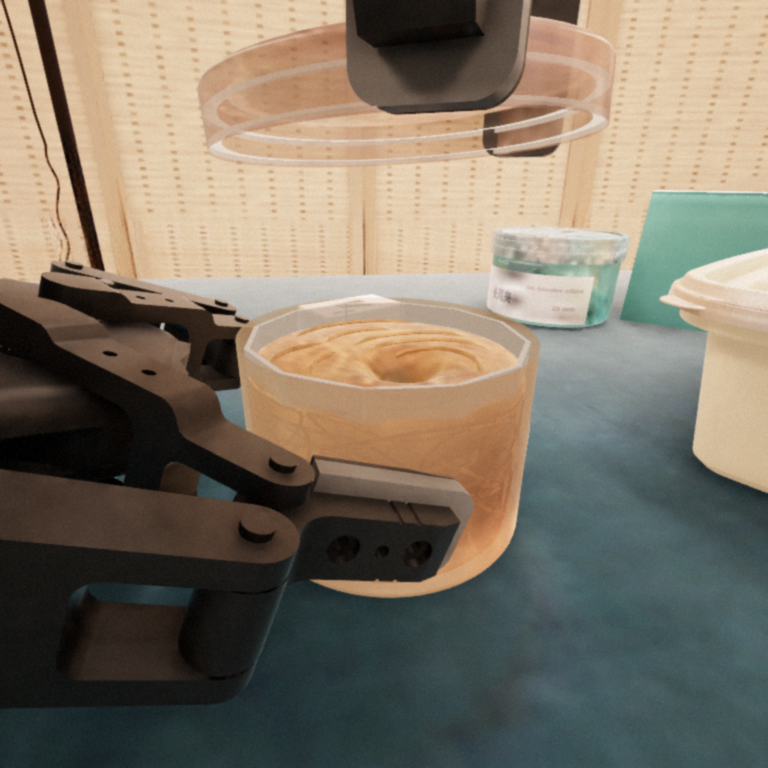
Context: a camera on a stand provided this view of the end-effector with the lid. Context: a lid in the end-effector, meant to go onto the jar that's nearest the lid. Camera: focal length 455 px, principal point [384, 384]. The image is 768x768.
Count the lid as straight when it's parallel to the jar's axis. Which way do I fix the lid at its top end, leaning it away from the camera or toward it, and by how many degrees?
Toward the camera, 2°
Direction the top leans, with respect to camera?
Away from the camera.
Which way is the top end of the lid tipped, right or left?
It's tipped left.
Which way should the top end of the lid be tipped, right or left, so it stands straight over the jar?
It should be tipped right.
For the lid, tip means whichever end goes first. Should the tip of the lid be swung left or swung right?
It should be swung left.
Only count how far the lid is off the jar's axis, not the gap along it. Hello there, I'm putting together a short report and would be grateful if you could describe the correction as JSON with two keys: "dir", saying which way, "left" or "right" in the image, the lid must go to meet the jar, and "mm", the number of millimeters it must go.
{"dir": "left", "mm": 2.9}
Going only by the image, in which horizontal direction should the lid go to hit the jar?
Leftward
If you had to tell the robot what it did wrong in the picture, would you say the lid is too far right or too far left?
I'd say it's too far right.
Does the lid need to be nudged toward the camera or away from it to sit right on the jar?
Away from it
